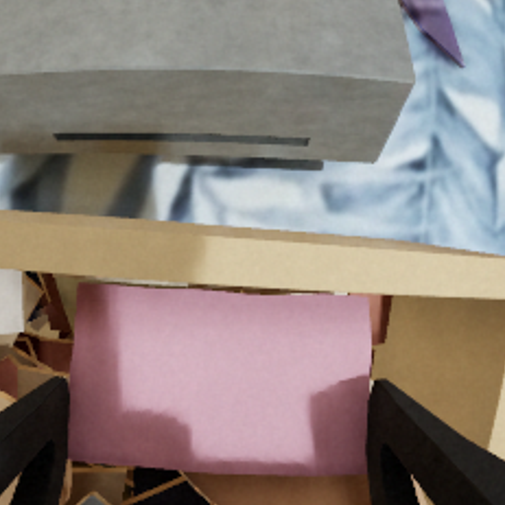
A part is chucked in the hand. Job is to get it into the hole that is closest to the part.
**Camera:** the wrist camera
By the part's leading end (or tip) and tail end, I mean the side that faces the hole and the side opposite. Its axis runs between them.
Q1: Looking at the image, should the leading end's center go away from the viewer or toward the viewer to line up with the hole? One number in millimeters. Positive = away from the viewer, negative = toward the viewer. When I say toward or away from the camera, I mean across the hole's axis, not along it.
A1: +2.6

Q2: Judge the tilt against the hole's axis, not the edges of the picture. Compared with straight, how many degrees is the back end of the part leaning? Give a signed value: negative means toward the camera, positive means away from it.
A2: +9.2°

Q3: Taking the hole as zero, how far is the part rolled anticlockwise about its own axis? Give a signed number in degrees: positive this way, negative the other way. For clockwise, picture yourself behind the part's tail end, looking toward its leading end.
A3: -1.1

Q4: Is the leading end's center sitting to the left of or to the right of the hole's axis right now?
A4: Right

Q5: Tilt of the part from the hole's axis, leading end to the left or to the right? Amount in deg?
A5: 1.0° left

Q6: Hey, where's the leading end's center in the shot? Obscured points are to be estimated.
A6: (222, 290)

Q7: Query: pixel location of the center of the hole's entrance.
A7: (177, 137)

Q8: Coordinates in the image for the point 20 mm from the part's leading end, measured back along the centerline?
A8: (219, 376)

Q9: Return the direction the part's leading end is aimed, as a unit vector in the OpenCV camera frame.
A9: [0.04, -0.98, 0.20]

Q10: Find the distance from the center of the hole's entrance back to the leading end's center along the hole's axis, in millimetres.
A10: 42.2
